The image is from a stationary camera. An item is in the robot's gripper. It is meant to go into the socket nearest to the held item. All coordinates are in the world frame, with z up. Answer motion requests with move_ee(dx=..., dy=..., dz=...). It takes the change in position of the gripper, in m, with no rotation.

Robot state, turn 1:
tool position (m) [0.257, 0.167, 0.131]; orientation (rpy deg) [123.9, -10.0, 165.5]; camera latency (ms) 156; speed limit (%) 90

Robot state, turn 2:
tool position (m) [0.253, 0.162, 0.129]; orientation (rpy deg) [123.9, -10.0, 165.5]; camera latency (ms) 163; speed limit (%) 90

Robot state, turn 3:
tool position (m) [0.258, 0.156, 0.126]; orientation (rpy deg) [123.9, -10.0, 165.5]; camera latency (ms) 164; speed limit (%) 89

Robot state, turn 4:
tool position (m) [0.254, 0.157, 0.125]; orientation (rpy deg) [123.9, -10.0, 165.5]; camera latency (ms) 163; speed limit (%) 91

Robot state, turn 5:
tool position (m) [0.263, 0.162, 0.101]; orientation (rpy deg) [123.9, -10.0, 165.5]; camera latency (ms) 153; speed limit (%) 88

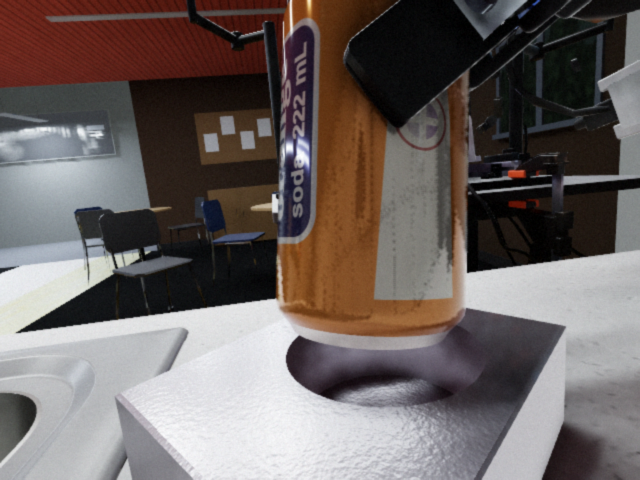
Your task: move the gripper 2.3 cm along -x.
move_ee(dx=-0.023, dy=0.000, dz=0.000)

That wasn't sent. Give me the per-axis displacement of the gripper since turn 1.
[0.006, -0.005, -0.030]
